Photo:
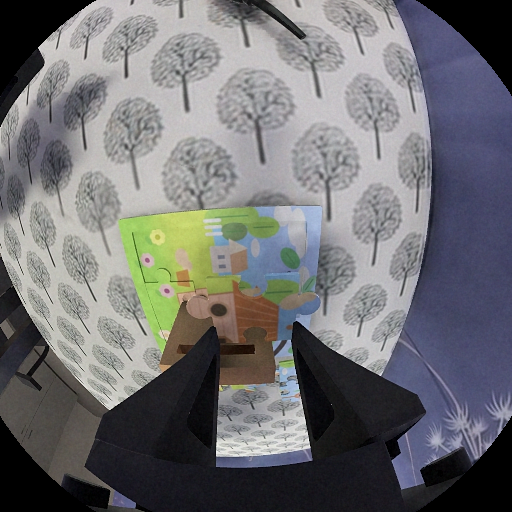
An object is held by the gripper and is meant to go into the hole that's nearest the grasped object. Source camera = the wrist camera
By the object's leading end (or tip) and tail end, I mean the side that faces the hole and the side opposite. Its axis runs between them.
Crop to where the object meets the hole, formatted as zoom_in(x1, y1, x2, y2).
zoom_in(130, 180, 380, 430)
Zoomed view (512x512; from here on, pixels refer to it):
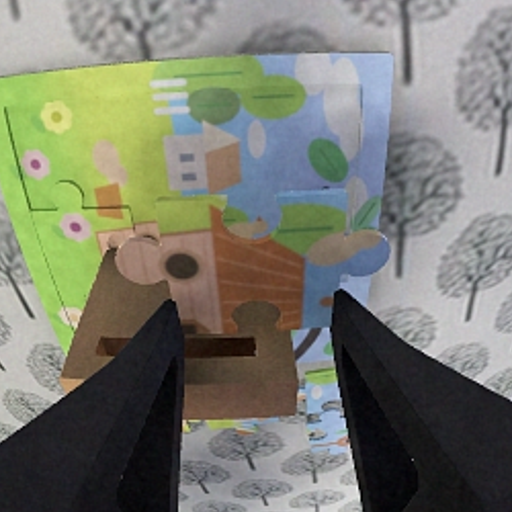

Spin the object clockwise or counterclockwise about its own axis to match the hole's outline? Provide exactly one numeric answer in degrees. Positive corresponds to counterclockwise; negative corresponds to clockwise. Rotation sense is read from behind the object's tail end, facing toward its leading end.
1

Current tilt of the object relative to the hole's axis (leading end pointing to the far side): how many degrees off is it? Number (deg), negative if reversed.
1

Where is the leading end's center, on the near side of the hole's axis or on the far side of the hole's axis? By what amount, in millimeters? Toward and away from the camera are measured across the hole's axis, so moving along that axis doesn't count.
Near side, 6 mm

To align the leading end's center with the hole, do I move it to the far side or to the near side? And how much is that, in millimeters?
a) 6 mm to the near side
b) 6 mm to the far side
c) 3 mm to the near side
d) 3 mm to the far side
b

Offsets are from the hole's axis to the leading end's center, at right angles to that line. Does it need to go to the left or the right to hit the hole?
left

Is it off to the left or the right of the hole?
right
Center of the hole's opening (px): (174, 348)
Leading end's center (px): (256, 330)
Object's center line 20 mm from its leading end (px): (255, 274)
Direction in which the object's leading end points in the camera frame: [0.01, 0.91, 0.41]
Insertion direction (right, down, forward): [0.01, 0.92, 0.40]
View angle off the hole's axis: 42°
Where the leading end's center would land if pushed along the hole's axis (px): (257, 354)
